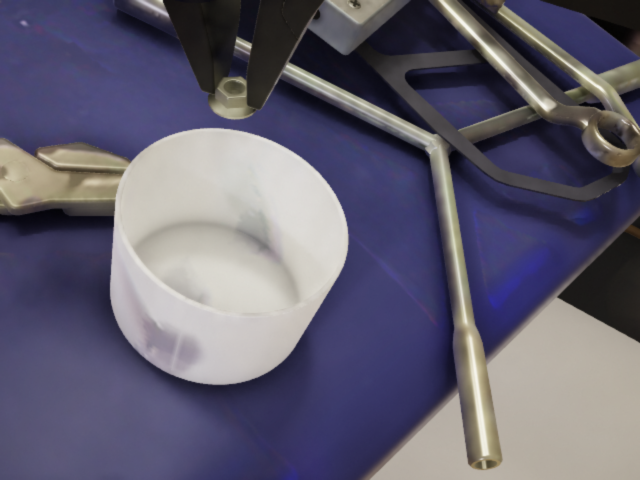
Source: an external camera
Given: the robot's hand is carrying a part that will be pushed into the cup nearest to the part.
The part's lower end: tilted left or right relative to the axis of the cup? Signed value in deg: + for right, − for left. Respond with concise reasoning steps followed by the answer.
Lower end at (233, 101)
10 mm back along its center line: (235, 73)
If it were straight, that would be at (240, 75)
The difference has a component of 5.5 px left
At about 3.82 px/mm, that's 5.5 / 3.82 = 1.4 mm
Its tail end leans asin(1.4 / 10) = 8° that way, so its lower end points right
Final answer: 8

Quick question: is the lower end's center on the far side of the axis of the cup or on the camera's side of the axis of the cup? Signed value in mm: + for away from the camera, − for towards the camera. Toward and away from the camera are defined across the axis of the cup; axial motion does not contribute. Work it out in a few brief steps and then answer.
Lower end at (233, 101), cup at (235, 215)
Gap along the axis ≈ 26.0 mm
Pushed straight in, it lands at (216, 164)
Its miss has a component of 43.4 px away from the camera
Scale that way ≈ 2.6 px/mm
Offset = 43.4 / 2.6 = 16.7 mm
Final answer: 16.7
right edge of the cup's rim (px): (343, 247)
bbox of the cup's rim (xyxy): [122, 131, 343, 311]
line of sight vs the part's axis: 48 deg
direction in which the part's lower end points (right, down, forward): [-0.13, 0.63, 0.76]
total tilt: 8 deg
